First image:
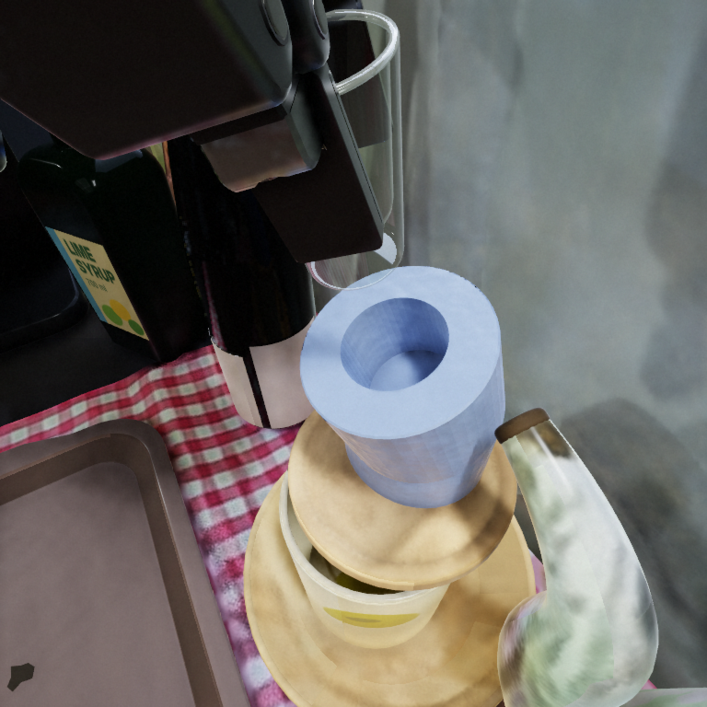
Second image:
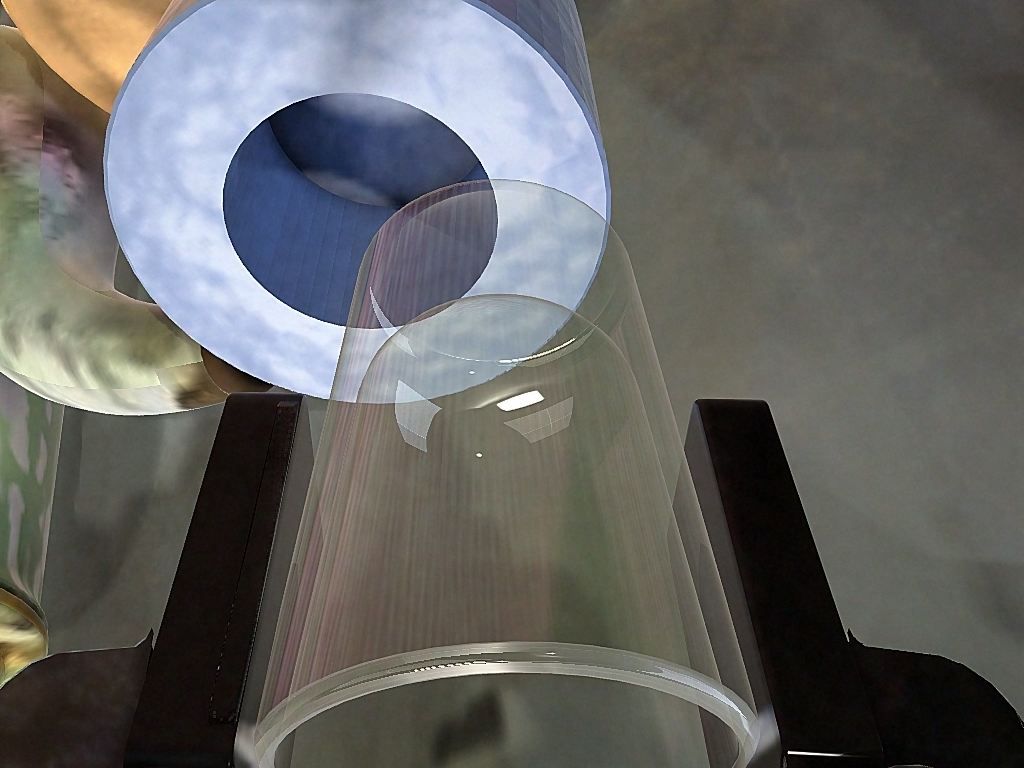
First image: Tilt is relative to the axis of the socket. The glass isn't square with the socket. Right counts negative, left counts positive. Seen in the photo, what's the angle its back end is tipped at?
-7°
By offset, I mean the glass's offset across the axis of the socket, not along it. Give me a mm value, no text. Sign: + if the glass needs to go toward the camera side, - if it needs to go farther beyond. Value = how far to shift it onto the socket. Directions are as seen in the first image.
19
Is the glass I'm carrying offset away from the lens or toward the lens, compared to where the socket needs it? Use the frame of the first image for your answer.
It's offset away from the lens.
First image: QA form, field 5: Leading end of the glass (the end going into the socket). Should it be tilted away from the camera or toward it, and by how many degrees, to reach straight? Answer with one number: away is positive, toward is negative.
-2°
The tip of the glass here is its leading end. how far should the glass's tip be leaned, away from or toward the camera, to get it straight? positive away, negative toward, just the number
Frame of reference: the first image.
-2°
